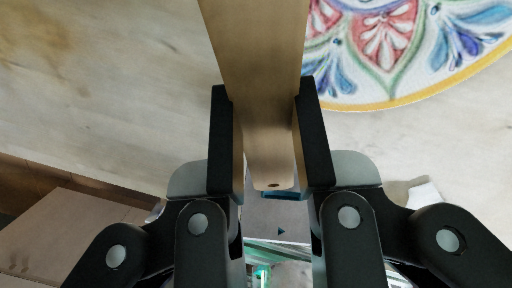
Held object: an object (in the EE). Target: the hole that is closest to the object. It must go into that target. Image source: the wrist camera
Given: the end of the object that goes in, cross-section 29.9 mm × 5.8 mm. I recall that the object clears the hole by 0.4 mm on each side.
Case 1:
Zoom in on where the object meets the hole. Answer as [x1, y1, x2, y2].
[230, 120, 340, 230]
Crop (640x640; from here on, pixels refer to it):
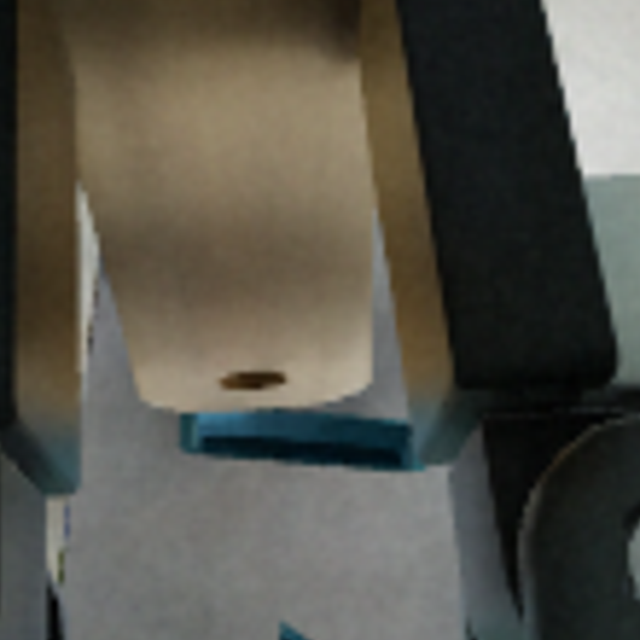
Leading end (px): x=254, y=389
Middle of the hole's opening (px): x=302, y=437
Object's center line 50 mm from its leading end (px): x=243, y=248
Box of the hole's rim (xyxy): [192, 409, 413, 467]
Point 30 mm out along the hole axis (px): x=311, y=376
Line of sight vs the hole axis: 14°
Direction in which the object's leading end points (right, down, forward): [0.09, 0.46, 0.88]

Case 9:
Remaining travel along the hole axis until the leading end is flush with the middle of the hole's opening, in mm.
Unclear when looking along the axis: about 0 to 16 mm. A side view would help.
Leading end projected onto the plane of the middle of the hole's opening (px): x=254, y=406
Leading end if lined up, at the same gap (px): x=305, y=422

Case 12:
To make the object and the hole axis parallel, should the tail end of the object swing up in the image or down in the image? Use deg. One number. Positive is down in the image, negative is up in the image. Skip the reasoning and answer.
0

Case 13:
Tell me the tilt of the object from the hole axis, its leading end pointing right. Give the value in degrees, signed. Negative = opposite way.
+1

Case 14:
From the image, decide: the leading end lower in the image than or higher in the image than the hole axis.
Higher

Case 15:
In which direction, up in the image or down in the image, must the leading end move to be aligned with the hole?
Down

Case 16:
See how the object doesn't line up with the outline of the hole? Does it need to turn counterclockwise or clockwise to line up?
clockwise
